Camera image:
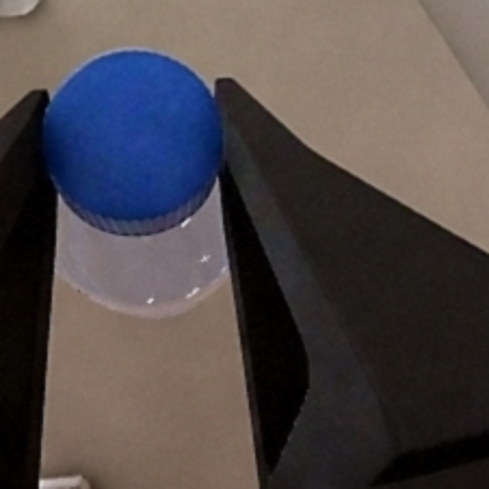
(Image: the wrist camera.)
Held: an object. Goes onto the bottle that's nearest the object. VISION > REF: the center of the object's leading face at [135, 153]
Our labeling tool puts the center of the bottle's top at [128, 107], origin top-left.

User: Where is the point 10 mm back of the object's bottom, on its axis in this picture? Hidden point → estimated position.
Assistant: [132, 135]

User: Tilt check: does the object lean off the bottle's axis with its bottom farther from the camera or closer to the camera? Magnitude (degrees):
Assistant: 1° farther

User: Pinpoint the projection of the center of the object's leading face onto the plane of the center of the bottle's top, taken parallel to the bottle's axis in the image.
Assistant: [136, 161]

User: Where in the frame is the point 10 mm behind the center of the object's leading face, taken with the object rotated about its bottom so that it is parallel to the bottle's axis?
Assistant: [131, 134]

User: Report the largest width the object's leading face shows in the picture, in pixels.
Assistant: 170

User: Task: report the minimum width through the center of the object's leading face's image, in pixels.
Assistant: 160

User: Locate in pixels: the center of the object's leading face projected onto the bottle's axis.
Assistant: [126, 98]

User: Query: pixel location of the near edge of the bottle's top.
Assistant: [140, 173]

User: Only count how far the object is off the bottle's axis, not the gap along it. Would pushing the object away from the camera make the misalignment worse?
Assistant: No

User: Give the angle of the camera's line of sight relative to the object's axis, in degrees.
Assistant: 17

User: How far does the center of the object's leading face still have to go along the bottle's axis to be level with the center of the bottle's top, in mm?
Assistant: 4.6 mm

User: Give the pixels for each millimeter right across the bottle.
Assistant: 5.4
